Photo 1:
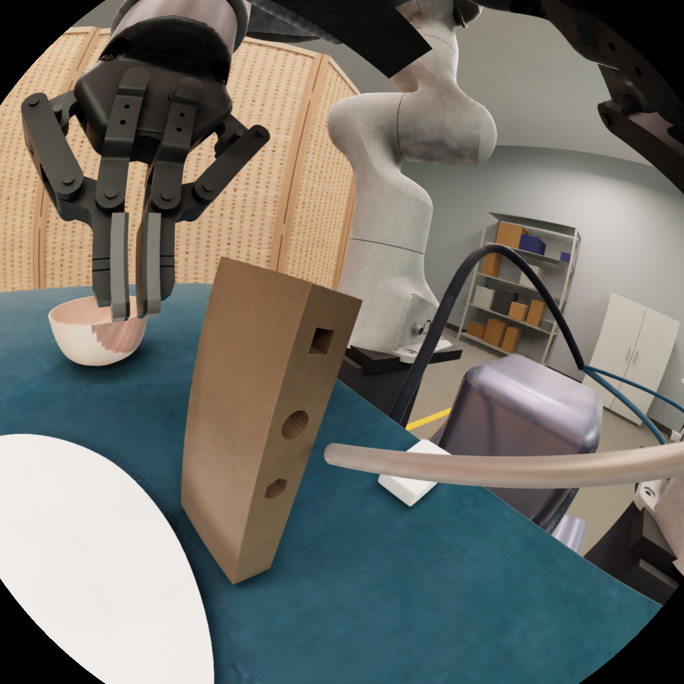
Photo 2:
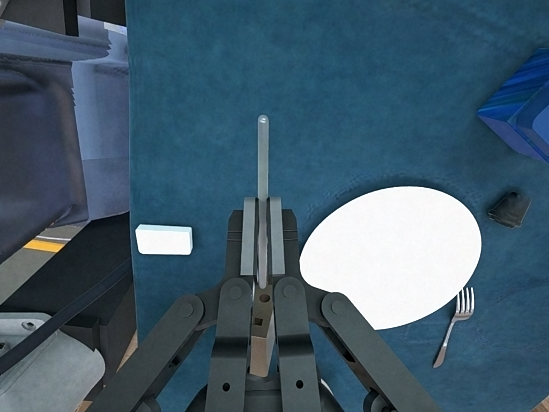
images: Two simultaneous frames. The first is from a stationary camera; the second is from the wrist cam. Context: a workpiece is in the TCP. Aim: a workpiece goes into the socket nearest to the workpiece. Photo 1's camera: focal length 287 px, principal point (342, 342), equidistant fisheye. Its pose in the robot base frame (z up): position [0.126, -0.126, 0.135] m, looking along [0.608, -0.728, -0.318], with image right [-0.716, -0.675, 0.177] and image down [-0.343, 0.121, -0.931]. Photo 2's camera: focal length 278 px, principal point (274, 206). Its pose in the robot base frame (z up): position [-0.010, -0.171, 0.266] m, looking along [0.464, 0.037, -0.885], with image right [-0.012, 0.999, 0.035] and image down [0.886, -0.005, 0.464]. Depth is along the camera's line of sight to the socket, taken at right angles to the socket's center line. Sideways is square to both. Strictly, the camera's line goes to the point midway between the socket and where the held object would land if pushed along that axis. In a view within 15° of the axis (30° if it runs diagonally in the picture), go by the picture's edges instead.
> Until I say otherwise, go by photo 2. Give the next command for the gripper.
Tilt the workpiece's tail end 29° away from the camera, pivoting on its leading end. Shift the workpiece 2 mm right and 2 mm towards the camera. Then push it straight in.
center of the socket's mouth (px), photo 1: (295, 425)
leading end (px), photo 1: (330, 453)
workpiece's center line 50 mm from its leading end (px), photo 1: (533, 472)
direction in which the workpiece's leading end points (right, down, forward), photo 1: [-0.71, 0.15, 0.69]
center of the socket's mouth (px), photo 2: (264, 298)
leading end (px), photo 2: (262, 285)
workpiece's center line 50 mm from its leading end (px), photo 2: (262, 263)
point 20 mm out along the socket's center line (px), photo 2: (264, 281)
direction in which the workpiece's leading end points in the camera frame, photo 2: [-0.04, 0.55, 0.83]
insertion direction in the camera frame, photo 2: [-0.01, 0.89, 0.46]
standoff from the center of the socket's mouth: 13 mm
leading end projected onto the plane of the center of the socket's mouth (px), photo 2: (262, 296)
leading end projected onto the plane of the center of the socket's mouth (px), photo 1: (299, 428)
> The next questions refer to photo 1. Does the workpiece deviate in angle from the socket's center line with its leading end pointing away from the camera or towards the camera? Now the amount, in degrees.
away, 22°
